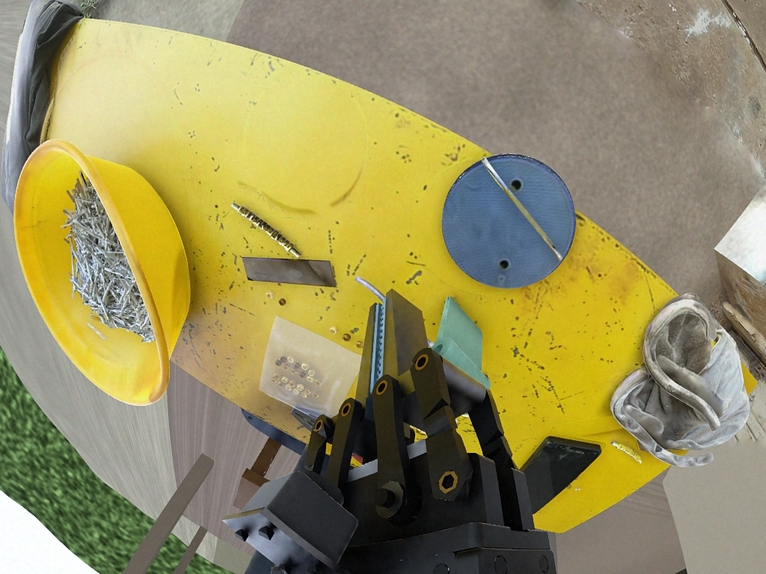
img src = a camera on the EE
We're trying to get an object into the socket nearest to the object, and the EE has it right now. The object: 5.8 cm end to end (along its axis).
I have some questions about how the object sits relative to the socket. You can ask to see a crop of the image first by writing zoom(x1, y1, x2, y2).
zoom(390, 290, 490, 390)
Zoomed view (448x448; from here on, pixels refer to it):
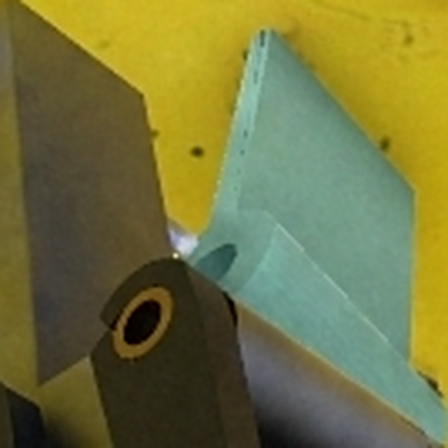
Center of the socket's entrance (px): [208, 270]
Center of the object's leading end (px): [192, 250]
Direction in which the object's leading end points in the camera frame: [0.72, 0.69, 0.08]
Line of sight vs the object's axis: 72°
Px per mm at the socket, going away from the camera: 3.3
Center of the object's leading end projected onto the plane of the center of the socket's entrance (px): [206, 265]
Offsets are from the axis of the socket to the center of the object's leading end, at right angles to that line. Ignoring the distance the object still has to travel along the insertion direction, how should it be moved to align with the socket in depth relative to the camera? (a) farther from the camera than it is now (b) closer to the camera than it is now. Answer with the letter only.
b
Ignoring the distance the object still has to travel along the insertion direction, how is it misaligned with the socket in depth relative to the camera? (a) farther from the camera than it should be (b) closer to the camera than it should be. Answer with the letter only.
a
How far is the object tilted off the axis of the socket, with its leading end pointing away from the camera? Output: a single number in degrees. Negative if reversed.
-7
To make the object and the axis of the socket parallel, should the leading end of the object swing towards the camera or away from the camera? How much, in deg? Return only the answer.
Away, 7°
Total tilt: 7°
